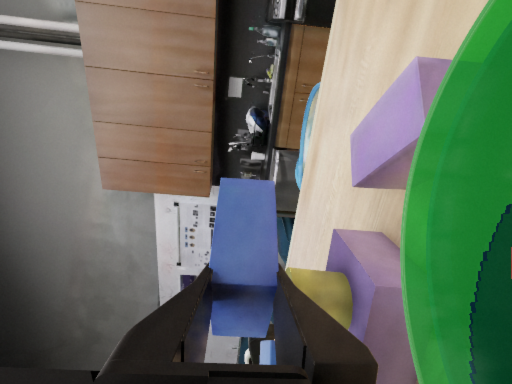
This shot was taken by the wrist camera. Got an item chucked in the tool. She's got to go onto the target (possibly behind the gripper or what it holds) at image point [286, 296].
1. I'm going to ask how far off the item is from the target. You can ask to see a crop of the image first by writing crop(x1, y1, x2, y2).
crop(120, 124, 380, 384)
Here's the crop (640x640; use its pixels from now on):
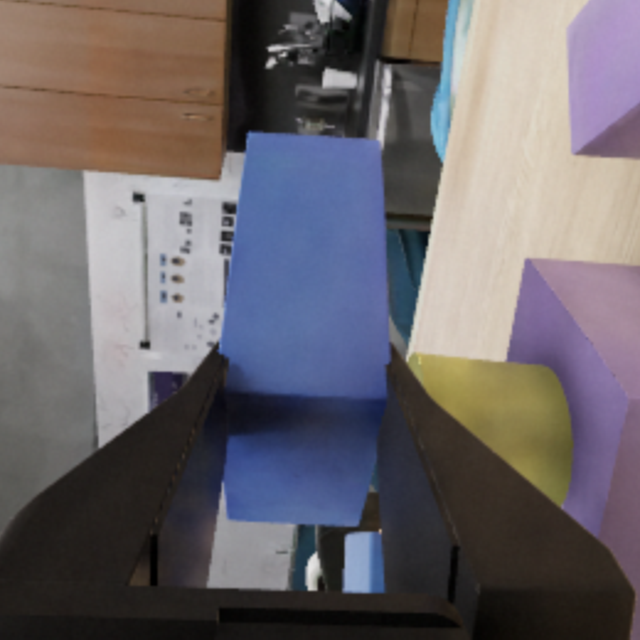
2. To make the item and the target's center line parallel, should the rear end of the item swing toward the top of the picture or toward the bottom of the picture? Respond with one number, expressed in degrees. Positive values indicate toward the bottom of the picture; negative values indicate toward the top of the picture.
-1
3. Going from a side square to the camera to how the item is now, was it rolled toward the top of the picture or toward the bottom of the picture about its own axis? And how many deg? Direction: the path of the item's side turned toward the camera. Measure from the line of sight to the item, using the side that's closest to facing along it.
32° up
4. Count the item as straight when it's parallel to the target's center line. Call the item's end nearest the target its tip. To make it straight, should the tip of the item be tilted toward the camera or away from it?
The tip should be tilted 2° away from the camera.
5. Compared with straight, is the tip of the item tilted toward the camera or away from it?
The tip is tilted 2° toward the camera.
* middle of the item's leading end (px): (370, 333)
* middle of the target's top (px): (410, 424)
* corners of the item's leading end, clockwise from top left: (381, 136), (394, 401), (359, 530), (356, 294)
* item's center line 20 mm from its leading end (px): (297, 330)
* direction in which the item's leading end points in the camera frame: [1.00, 0.06, 0.04]
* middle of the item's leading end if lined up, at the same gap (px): (365, 422)
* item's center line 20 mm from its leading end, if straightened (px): (297, 329)
